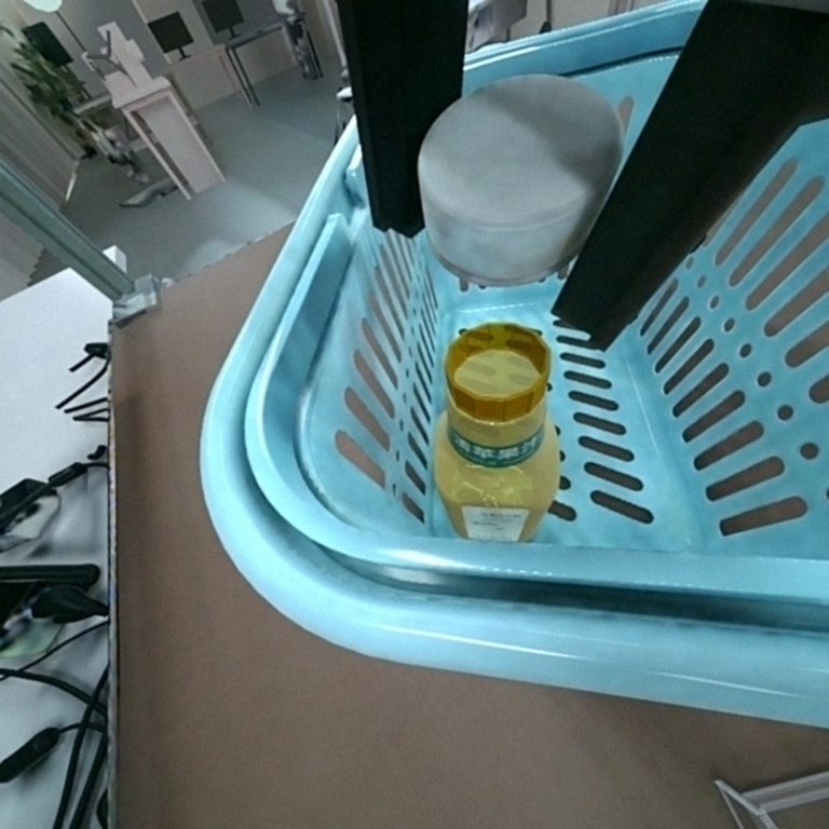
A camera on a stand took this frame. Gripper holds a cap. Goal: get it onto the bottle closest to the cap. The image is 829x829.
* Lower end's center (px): (506, 219)
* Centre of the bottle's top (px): (496, 358)
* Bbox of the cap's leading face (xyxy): [426, 157, 593, 288]
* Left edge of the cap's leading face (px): (426, 224)
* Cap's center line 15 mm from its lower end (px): (514, 153)
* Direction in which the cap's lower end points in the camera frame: [0.17, 0.25, 0.95]
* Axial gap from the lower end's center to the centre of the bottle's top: 34.7 mm
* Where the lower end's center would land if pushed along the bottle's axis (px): (501, 327)
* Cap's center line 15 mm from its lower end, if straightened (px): (509, 141)

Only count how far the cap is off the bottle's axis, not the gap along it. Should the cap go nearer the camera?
Yes

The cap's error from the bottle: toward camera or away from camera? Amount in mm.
Away from camera, 13.8 mm.

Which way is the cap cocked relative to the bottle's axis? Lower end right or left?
Left

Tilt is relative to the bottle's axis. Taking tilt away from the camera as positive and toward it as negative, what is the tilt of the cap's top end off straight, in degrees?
-16.3°

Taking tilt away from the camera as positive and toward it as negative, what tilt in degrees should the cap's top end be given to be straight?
+16.3°
